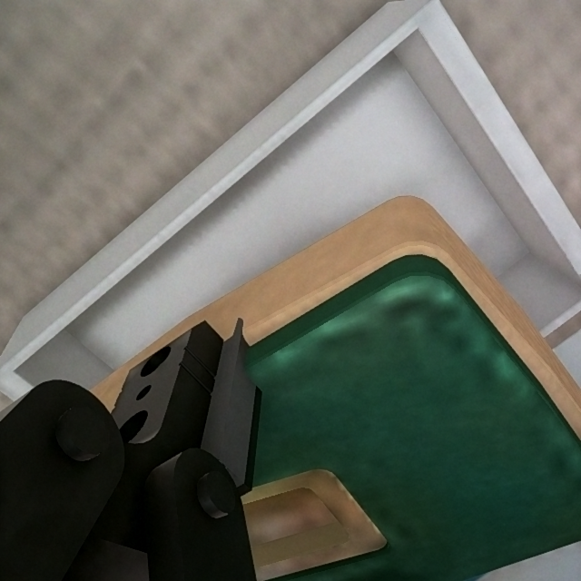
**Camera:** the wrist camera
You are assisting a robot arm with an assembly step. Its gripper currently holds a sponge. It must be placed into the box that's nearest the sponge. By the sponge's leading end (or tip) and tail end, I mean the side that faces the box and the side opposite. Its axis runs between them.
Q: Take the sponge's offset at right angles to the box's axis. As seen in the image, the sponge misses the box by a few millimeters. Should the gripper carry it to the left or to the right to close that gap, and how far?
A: To the right, 12.0 mm
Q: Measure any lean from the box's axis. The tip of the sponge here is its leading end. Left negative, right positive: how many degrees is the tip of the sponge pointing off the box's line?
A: 14°
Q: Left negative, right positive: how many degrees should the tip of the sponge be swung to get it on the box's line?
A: -14°
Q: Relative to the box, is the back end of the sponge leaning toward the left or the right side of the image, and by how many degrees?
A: Toward the left side, 14 degrees
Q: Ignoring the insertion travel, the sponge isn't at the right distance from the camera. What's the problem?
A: It's too far from the camera.
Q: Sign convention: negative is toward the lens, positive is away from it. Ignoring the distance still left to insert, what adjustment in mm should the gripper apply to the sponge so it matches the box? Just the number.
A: -8.0
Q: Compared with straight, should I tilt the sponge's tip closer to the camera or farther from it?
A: Farther from the camera.
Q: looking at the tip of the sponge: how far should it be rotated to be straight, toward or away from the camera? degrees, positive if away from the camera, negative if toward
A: +3°
